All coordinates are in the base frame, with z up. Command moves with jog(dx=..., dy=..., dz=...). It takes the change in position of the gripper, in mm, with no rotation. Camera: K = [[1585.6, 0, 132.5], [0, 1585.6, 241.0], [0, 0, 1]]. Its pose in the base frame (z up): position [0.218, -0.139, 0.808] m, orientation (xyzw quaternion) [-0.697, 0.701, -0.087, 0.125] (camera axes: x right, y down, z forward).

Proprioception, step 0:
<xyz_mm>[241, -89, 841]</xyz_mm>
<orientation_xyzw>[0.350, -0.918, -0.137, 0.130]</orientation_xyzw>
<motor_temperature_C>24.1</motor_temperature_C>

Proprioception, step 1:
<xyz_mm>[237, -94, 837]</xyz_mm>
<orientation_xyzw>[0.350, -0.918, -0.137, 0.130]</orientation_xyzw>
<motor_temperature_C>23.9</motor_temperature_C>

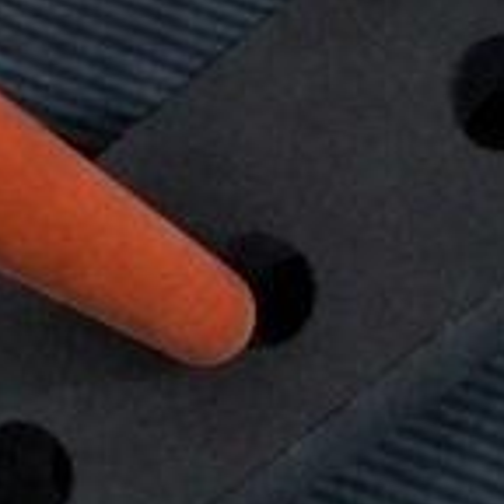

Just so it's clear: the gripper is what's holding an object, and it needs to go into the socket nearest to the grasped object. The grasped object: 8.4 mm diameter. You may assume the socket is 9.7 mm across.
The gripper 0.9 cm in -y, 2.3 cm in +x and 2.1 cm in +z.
jog(dx=23, dy=-9, dz=21)

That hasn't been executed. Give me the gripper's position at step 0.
[241, -89, 841]

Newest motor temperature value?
23.9 C
